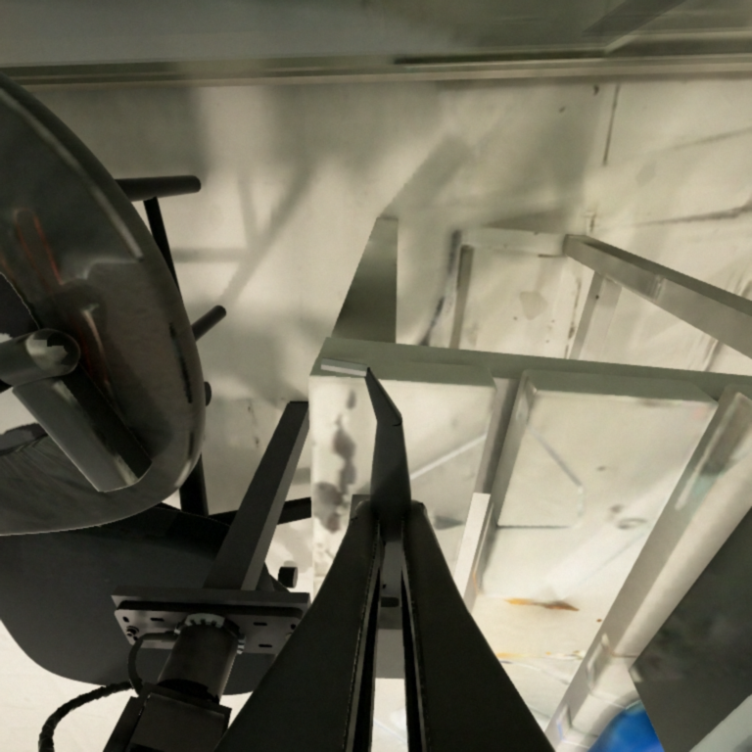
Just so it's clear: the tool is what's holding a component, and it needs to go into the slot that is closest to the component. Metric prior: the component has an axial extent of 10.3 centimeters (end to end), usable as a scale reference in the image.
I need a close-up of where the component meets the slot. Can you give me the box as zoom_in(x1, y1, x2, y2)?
zoom_in(320, 490, 470, 640)
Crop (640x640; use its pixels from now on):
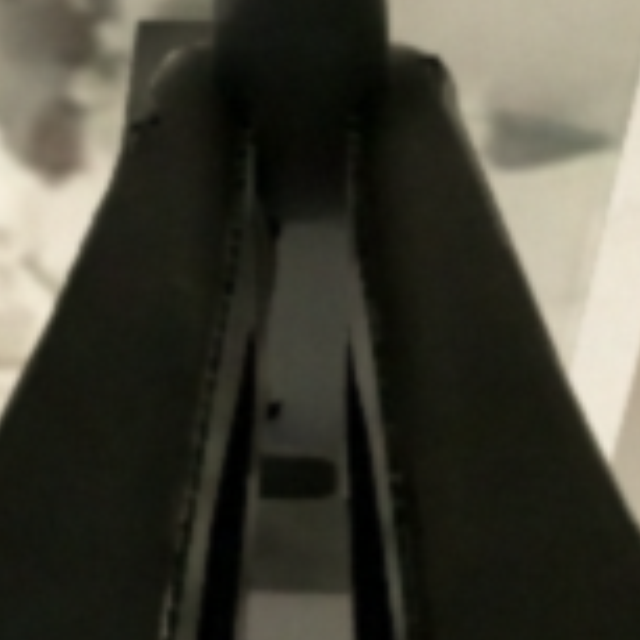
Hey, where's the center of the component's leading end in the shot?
x=305, y=432
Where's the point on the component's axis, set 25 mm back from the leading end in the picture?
x=301, y=306
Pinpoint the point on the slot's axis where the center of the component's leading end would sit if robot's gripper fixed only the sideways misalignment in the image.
x=274, y=454
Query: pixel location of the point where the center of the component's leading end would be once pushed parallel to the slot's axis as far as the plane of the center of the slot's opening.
x=305, y=454
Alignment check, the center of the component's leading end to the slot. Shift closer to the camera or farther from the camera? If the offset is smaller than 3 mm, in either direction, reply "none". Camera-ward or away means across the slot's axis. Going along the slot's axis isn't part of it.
none
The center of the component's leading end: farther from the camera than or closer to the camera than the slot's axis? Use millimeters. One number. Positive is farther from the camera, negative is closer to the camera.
1.8
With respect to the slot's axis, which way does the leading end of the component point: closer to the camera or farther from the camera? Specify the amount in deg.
16.6° farther
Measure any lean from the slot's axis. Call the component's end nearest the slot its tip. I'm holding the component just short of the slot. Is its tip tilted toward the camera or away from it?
Away from the camera.
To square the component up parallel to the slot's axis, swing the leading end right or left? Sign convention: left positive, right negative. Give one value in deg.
0.6
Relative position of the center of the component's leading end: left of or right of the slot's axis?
right
